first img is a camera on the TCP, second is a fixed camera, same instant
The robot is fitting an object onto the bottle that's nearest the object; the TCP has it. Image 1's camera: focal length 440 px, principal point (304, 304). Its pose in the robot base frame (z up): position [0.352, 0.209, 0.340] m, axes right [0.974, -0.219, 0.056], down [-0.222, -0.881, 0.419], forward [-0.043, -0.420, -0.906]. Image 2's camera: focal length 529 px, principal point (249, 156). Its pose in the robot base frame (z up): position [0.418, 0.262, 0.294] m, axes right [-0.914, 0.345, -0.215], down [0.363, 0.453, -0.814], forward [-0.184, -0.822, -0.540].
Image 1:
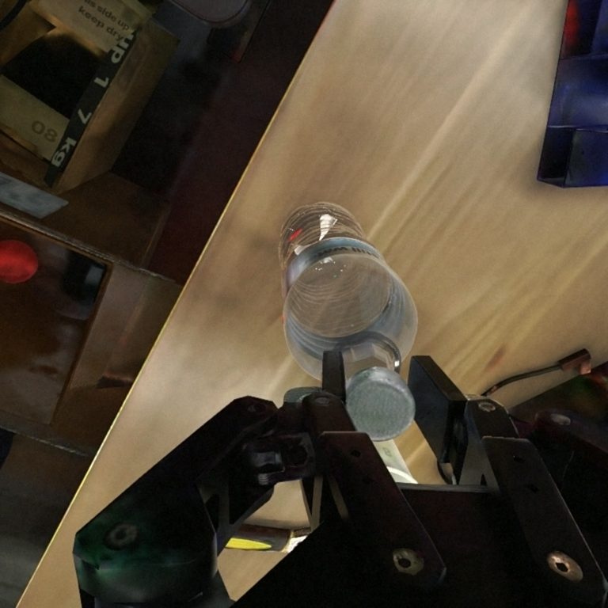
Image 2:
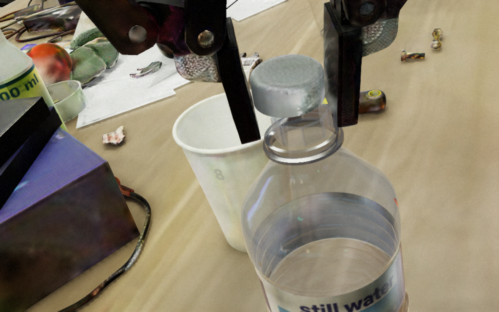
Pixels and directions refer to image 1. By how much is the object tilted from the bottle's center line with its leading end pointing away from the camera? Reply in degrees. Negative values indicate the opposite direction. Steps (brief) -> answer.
Leading end at (375, 397)
10 mm back along its center line: (380, 412)
If it were straight, that would be at (381, 414)
The difference has a component of 1.7 px toward the camera
At about 2.21 px/mm, that's 1.7 / 2.21 = 0.8 mm
Its rear end leans asin(0.8 / 10) = 5° that way, so its leading end points away from the camera
=> 5

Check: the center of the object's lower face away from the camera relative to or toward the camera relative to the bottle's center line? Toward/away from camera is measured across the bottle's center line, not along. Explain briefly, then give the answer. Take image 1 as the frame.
Image 1: leading end at (375, 397), bottle at (368, 377)
Image 2: leading end at (289, 97), bottle at (300, 113)
Let g be the gap along the axis, d the offset away from image 1's camera, and s the offset to the right in image 1
s ≈ 0.0 mm
In image 1 it looks 7.6 mm out along the axis: 0.59 g + 0.81 d = 7.6
In image 2 it looks 6.4 mm out along the axis: 0.87 g + 0.44 d - 0.22 s = 6.4
Solving: g = 4.1 mm, d = 6.4 mm
=> away
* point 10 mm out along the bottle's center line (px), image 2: (295, 88)
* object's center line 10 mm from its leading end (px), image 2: (285, 72)
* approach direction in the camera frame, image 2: [0.21, 0.81, 0.54]
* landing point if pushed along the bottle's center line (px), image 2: (290, 106)
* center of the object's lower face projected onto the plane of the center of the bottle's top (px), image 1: (373, 391)

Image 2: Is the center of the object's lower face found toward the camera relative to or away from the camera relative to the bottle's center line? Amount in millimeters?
away, 5.9 mm
